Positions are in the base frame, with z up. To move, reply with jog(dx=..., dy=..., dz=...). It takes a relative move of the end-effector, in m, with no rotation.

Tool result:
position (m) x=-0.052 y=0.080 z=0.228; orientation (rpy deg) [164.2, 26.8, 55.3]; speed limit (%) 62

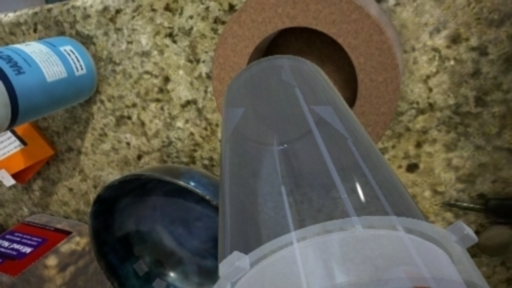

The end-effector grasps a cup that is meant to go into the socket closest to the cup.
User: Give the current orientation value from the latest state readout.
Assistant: [164.2, 26.8, 55.3]
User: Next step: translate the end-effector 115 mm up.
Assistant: jog(dx=0.000, dy=0.000, dz=0.115)
